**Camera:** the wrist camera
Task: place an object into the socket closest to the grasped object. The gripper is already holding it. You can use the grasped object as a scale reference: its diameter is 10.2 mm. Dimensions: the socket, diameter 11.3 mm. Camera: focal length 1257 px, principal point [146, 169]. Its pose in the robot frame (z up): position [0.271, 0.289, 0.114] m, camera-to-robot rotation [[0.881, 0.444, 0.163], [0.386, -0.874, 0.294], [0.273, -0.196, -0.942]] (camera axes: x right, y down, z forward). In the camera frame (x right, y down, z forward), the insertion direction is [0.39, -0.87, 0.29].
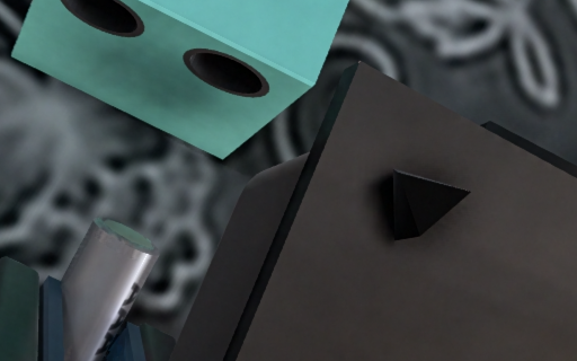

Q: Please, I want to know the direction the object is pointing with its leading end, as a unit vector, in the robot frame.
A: [0.01, 0.91, 0.42]
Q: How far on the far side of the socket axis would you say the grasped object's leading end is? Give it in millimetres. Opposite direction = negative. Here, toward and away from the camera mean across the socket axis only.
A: -2.6
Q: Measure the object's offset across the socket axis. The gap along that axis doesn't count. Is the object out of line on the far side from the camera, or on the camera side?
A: On the camera side, 2.6 mm.
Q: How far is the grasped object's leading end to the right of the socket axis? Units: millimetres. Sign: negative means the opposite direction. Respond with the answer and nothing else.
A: -3.6
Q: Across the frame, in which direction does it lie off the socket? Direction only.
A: left
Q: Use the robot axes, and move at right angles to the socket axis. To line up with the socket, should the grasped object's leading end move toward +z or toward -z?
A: -z
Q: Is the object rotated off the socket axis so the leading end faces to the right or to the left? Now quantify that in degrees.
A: 4.9° right
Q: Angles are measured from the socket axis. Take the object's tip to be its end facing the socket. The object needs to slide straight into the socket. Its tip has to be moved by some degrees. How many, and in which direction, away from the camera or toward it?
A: 24.5 degrees, away from the camera.
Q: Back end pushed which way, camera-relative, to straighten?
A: Toward the camera.
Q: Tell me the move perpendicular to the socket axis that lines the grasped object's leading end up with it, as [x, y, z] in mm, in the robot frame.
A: [4.0, 0.0, -1.8]
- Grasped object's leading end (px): [129, 232]
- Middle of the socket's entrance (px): [225, 73]
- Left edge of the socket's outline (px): [190, 58]
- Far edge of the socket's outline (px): [219, 86]
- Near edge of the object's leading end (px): [124, 238]
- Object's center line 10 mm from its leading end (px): [95, 295]
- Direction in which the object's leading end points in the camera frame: [0.47, -0.87, -0.13]
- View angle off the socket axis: 67.5°
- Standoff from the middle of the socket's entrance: 28.4 mm
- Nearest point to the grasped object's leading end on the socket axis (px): [151, 247]
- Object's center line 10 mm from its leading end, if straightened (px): [100, 298]
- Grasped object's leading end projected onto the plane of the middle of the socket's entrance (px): [205, 57]
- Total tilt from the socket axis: 25.0°
